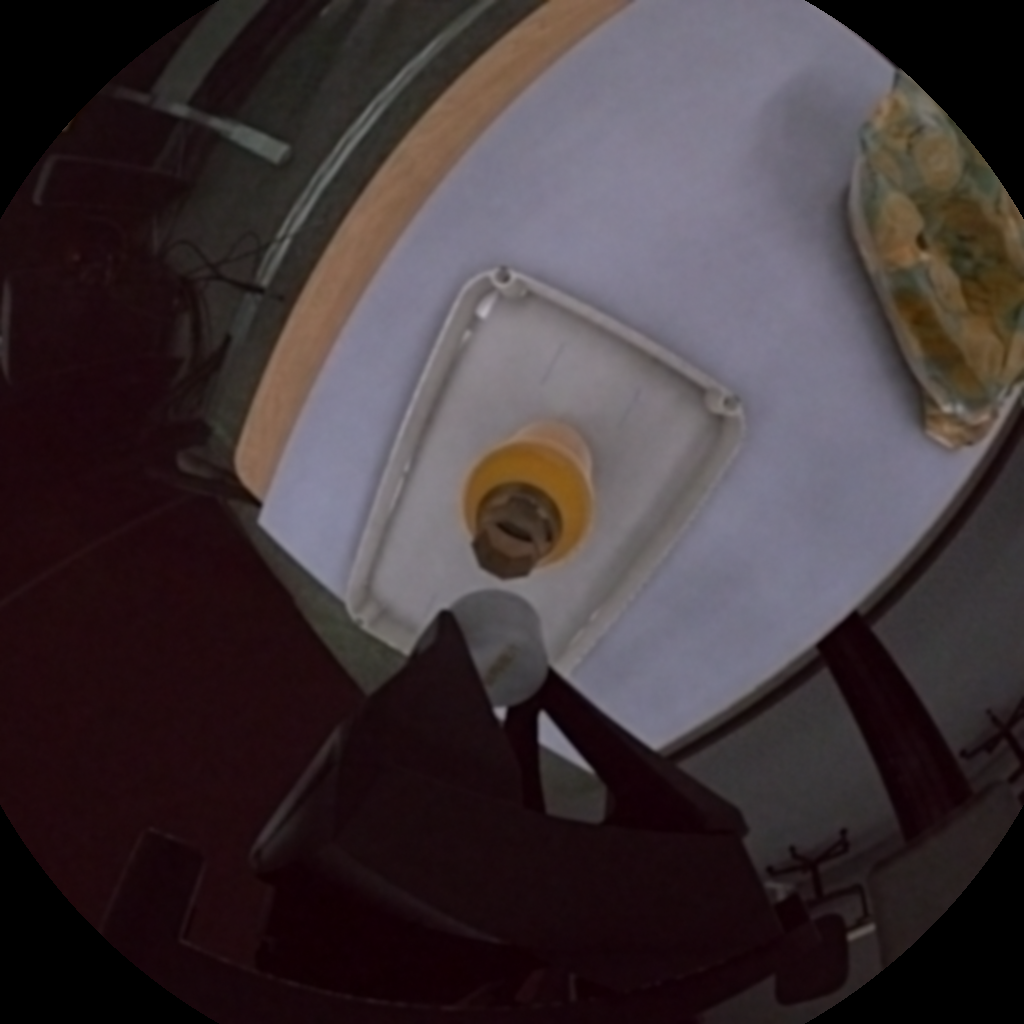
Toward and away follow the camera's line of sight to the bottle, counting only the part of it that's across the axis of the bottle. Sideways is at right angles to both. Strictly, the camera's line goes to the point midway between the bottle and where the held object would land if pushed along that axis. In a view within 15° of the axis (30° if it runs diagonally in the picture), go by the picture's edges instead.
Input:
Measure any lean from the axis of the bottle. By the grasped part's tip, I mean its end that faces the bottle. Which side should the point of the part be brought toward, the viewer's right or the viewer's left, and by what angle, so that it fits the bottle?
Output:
The viewer's right, 14.5°
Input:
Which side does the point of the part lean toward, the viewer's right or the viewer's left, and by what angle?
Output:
The viewer's left, 14.5°
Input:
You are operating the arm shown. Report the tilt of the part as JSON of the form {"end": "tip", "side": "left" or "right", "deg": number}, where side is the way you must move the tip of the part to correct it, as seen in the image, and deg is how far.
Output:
{"end": "tip", "side": "right", "deg": 14.5}
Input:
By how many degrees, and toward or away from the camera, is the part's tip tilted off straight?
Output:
7.9 degrees, away from the camera.
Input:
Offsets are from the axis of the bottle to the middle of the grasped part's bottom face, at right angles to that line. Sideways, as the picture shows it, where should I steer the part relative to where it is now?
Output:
Further left
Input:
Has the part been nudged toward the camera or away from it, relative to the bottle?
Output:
Away from it
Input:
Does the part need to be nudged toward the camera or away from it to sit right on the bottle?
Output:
Toward it
